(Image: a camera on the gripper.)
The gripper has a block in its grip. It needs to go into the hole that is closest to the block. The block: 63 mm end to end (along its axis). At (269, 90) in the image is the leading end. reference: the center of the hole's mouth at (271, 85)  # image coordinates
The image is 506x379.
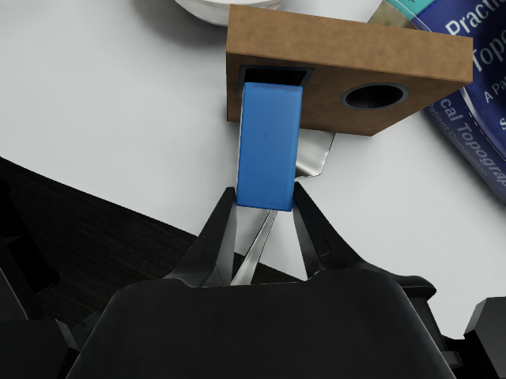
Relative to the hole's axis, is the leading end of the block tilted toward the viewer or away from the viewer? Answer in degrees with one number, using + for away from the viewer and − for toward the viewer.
-11
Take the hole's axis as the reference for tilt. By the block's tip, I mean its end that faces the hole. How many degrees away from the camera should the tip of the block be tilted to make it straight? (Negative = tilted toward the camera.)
11°
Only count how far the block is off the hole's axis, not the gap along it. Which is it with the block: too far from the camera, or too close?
Too close to the camera, 3.0 mm.
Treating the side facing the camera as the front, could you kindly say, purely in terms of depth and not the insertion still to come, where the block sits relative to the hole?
In front of it
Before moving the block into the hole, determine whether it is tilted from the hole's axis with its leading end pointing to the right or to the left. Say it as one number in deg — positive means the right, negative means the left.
+1
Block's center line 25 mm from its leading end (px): (265, 136)
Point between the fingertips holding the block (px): (260, 190)
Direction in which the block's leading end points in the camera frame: [0.08, -0.99, -0.11]
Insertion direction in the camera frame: [0.08, -0.99, 0.09]
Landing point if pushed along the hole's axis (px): (269, 83)
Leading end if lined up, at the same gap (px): (270, 93)
